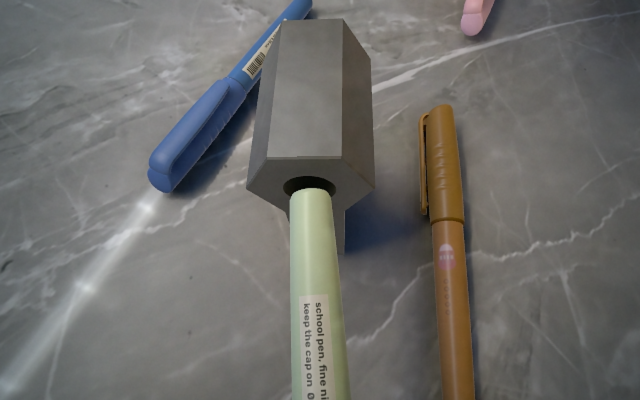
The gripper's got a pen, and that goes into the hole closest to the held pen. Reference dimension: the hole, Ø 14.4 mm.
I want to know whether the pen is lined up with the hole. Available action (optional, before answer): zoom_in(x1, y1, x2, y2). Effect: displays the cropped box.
zoom_in(110, 0, 470, 360)
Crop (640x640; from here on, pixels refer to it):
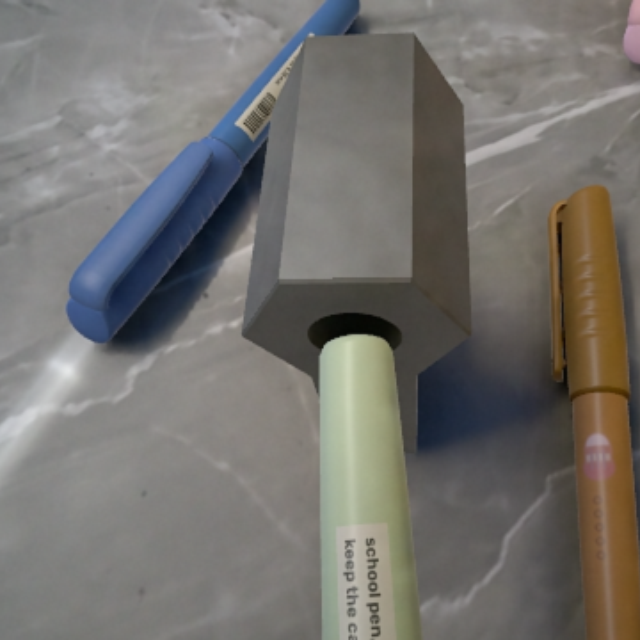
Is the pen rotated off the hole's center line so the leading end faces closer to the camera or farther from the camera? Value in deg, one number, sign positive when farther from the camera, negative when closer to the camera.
-5
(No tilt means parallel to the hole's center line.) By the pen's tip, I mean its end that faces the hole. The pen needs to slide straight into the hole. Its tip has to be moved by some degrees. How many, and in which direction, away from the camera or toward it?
5 degrees, away from the camera.
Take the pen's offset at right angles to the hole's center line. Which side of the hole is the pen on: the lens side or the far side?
the lens side
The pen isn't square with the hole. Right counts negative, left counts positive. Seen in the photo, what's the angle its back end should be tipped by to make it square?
6°
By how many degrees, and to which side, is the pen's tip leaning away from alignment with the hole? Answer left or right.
6 degrees, left
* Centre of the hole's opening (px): (354, 336)
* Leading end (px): (355, 343)
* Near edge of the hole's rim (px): (356, 312)
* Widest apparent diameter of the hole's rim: 95 px
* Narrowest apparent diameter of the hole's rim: 45 px
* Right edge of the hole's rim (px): (402, 339)
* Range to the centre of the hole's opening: 10.1 cm
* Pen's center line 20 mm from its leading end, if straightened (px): (348, 490)
